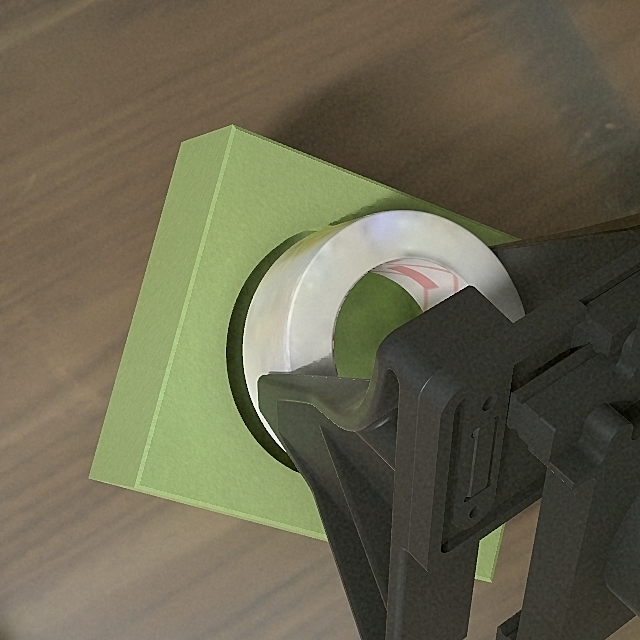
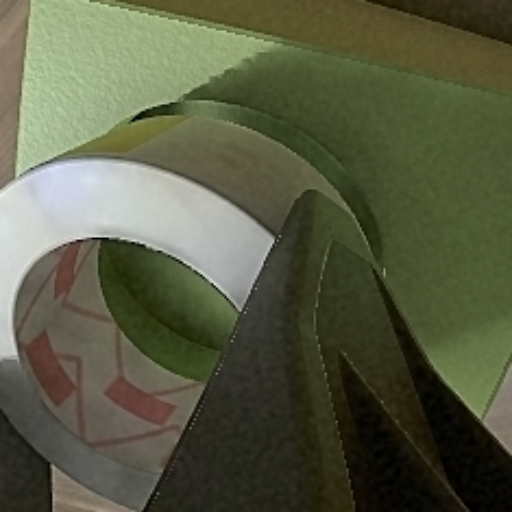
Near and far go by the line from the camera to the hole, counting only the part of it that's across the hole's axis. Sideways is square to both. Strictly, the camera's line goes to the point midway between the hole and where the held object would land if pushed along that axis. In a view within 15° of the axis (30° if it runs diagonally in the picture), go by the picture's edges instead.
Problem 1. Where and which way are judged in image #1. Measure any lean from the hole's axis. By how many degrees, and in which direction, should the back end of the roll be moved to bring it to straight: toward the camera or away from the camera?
3.0°, away from the camera

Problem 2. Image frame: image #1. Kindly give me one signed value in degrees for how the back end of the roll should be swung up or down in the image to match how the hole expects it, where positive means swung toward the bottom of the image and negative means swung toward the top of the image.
+2.7°
